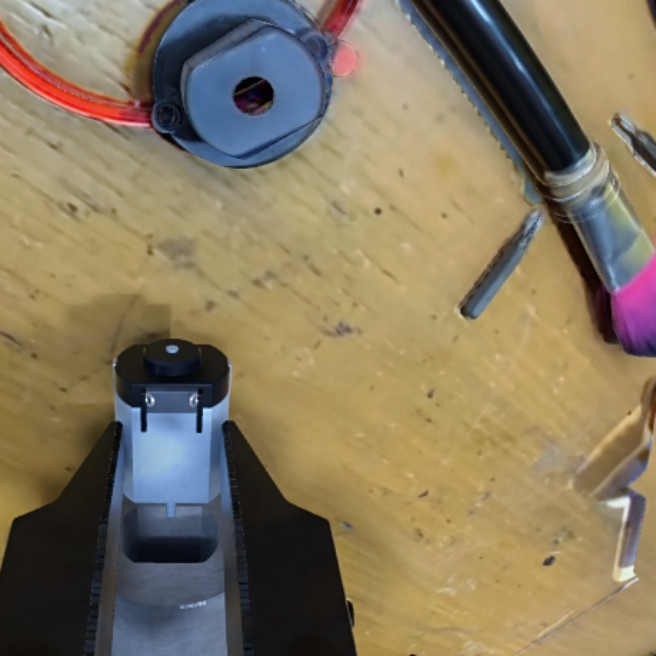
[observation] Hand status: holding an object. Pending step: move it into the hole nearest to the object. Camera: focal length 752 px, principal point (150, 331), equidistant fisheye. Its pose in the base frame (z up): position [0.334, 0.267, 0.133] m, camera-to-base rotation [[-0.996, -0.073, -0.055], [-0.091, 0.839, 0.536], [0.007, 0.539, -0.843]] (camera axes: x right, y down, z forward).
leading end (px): (170, 514)
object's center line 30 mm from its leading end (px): (172, 380)
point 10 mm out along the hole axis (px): (168, 499)
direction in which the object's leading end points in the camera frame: [0.01, 0.90, 0.43]
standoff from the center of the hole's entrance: 0.0089 m
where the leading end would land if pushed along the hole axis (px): (171, 544)
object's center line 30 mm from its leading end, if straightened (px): (169, 392)
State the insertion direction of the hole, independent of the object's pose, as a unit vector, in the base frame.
[-0.12, 0.99, 0.00]
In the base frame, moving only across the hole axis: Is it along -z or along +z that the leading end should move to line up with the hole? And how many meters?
-z, 0.0031 m
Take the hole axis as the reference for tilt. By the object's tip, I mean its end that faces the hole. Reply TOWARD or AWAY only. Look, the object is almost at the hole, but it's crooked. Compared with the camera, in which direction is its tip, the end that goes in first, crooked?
TOWARD
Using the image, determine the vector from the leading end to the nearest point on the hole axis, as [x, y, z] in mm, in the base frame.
[0.3, 0.0, -3.1]
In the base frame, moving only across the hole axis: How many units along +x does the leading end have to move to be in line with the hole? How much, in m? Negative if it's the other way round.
0.0003
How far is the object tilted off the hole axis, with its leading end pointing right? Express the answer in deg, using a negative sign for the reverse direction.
-1
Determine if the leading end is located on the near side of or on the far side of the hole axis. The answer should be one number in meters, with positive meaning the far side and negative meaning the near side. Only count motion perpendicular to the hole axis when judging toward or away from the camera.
-0.0031
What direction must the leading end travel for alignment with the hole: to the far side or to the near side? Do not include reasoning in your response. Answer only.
far side
